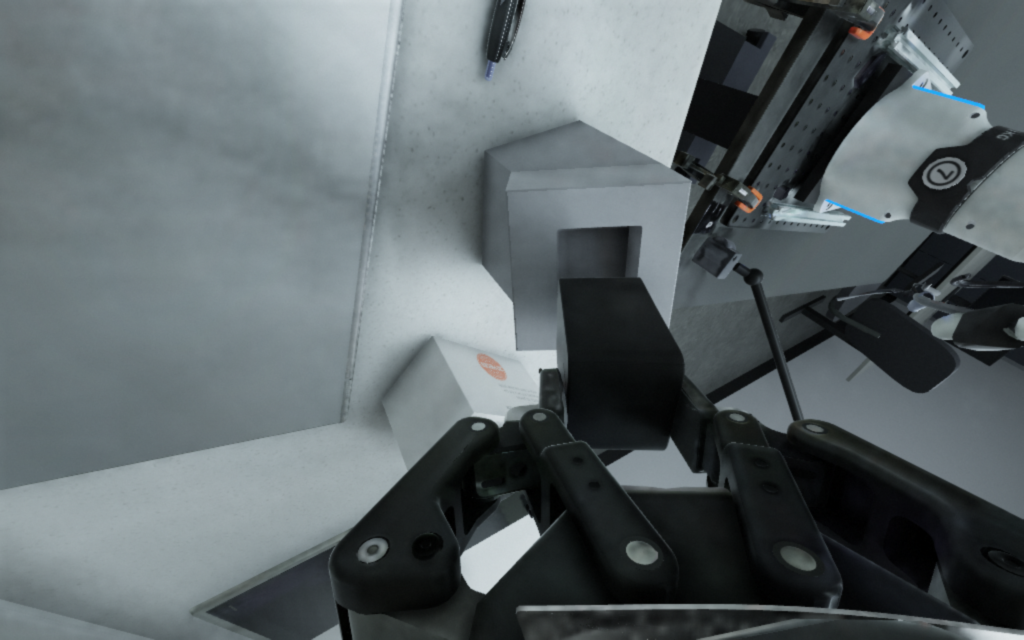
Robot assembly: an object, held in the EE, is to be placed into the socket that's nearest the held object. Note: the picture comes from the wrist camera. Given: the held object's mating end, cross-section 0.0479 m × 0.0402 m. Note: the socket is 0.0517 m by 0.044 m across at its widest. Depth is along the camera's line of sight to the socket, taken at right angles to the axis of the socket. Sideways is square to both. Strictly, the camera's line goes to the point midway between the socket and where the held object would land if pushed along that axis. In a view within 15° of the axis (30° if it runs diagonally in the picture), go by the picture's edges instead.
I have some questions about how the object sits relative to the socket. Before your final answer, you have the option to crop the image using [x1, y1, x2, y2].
[450, 180, 710, 440]
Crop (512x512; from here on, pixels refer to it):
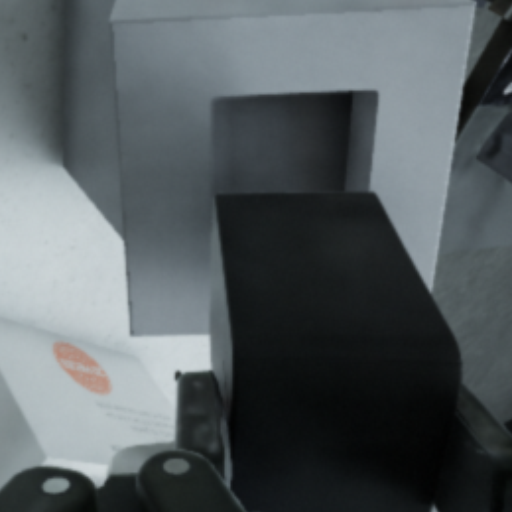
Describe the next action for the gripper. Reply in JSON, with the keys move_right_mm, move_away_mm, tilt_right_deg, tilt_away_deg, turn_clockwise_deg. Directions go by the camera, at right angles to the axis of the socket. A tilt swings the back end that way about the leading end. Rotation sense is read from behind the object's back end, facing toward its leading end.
{"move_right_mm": 7.4, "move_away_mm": -13.8, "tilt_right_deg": 0, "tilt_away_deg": 0, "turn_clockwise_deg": -2}
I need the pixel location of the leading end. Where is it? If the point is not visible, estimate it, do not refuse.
(284, 263)
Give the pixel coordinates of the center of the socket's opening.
(290, 183)
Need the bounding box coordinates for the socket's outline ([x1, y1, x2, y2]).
[210, 89, 379, 266]
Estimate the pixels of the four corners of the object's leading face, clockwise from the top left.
(212, 193), (370, 192), (351, 328), (208, 327)
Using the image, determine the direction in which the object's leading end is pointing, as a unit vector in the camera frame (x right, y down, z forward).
[0.05, -0.50, 0.86]
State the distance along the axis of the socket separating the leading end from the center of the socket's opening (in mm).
18.4 mm
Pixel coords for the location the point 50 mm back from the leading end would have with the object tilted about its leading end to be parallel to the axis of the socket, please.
(314, 376)
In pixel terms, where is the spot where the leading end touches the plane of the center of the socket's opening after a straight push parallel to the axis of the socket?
(277, 233)
